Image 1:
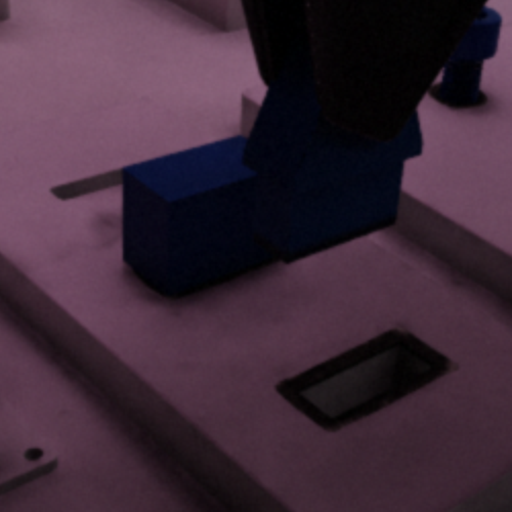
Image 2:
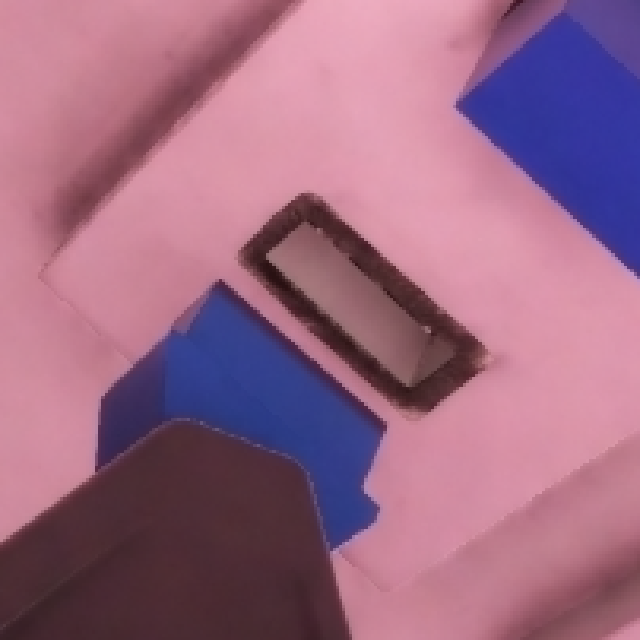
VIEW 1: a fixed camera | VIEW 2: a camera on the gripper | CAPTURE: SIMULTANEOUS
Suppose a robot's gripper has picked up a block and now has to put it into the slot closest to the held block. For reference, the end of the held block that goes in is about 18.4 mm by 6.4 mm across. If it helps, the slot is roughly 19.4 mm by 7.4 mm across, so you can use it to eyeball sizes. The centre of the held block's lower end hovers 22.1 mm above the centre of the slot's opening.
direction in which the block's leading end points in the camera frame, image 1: [-0.14, 0.87, 0.47]
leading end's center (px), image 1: x=326, y=232
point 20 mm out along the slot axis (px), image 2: x=294, y=429
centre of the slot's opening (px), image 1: x=367, y=377
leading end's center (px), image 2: x=280, y=371
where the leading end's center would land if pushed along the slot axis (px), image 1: x=313, y=371
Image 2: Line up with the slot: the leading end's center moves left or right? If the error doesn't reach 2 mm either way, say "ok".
right
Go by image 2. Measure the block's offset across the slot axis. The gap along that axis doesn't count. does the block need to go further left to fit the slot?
no
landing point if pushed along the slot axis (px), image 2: x=354, y=240
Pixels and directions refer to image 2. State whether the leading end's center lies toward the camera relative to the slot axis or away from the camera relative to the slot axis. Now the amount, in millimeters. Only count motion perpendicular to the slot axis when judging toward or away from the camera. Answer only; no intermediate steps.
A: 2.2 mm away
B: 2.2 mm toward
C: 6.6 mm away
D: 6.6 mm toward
D
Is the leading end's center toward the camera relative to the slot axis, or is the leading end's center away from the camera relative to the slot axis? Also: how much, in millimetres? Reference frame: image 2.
toward, 6.6 mm
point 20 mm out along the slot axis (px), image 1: x=382, y=253
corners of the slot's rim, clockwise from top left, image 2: x=260, y=259, x=308, y=216, x=460, y=356, x=408, y=395
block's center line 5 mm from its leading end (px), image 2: x=262, y=406
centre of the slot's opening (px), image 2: x=358, y=307
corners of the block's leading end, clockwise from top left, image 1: x=252, y=241, x=362, y=203, x=396, y=224, x=286, y=264
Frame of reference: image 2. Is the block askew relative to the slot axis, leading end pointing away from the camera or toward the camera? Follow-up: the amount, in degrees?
toward, 0.1°
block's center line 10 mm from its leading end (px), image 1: x=334, y=161
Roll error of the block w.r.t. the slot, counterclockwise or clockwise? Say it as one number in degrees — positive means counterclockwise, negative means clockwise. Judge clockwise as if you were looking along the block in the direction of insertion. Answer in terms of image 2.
0.7
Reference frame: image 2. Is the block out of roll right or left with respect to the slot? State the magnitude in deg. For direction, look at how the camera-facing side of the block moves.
left, 0.7°
